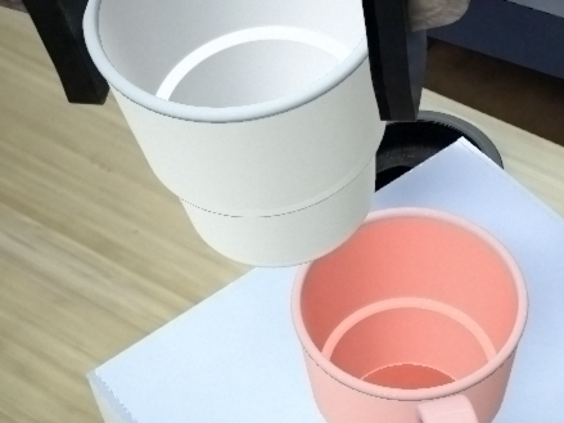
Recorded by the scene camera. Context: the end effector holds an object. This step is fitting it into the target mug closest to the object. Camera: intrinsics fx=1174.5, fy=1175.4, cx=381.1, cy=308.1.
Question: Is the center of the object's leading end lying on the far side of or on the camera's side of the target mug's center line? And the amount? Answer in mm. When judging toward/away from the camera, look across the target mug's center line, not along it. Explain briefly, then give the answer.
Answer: Lower end at (281, 191), target mug at (409, 295)
Gap along the axis ≈ 27.7 mm
Pushed straight in, it lands at (290, 261)
Its miss has a component of 41.5 px away from the camera
Scale that way ≈ 2.98 px/mm
Offset = 41.5 / 2.98 = 13.9 mm
Answer: far side, 13.9 mm
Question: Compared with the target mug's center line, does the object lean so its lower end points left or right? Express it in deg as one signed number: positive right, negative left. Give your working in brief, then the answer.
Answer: Lower end at (281, 191)
50 mm back along its center line: (248, 52)
If it were straight, that would be at (262, 35)
The difference has a component of 13.9 px left
At about 4.69 px/mm, that's 13.9 / 4.69 = 3.0 mm
Its top leans asin(3.0 / 50) = 3° that way, so its lower end points right
Answer: 3
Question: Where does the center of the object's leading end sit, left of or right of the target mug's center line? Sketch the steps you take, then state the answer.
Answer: Lower end at (281, 191), target mug at (409, 295)
Gap along the axis ≈ 27.7 mm
Pushed straight in, it lands at (290, 261)
Its miss has a component of 116.8 px left
Scale that way ≈ 3.77 px/mm
Offset = 116.8 / 3.77 = 31.0 mm
Answer: left
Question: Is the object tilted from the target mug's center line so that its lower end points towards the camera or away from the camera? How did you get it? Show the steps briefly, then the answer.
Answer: If it were straight, the object would be seen about 42° from end-on
It's seen about 37° from end-on
Its top leans 42 - 37 = 5° towards the camera, so its lower end points away from the camera
Answer: away
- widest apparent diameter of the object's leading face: 188 px
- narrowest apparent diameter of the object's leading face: 150 px
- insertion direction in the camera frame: [0.01, 0.59, 0.81]
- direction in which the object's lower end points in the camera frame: [0.07, 0.51, 0.86]
